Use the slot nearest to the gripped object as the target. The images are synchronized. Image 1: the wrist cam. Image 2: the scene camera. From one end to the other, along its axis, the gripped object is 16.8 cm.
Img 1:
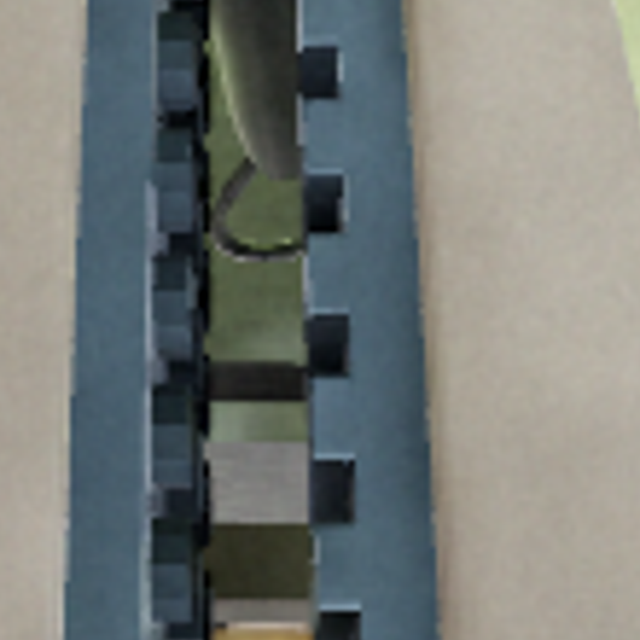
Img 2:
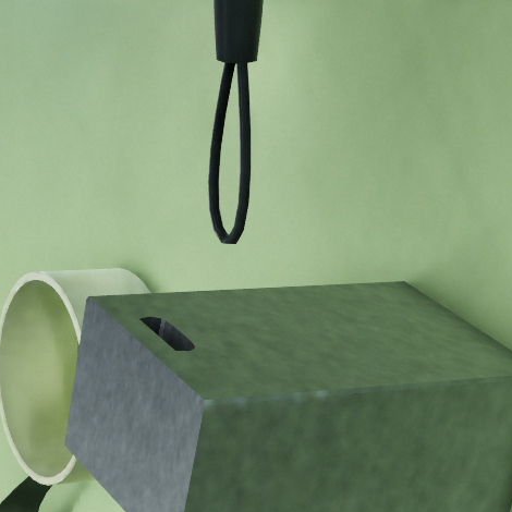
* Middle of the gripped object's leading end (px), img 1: (264, 255)
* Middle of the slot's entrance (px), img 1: (253, 381)
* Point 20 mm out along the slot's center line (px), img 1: (263, 286)
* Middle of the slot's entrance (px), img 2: (169, 333)
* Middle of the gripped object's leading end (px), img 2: (225, 244)
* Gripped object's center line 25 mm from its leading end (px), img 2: (240, 58)
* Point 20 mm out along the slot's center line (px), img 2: (194, 192)
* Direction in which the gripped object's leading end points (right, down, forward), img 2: [-0.02, 0.89, 0.46]
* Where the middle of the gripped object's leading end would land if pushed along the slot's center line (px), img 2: (209, 332)
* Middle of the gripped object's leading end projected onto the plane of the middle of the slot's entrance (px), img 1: (258, 318)
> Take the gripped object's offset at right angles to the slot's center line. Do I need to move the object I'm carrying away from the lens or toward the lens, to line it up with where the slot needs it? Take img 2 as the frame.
I need to move it toward the lens.
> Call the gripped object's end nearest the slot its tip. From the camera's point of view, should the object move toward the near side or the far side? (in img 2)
Toward the near side.
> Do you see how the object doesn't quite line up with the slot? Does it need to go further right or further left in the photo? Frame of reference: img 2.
It needs to go further left.
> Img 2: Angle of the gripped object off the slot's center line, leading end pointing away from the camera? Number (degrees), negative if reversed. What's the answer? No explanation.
+3
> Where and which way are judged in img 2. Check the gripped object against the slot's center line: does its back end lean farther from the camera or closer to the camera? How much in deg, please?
Closer, 3°
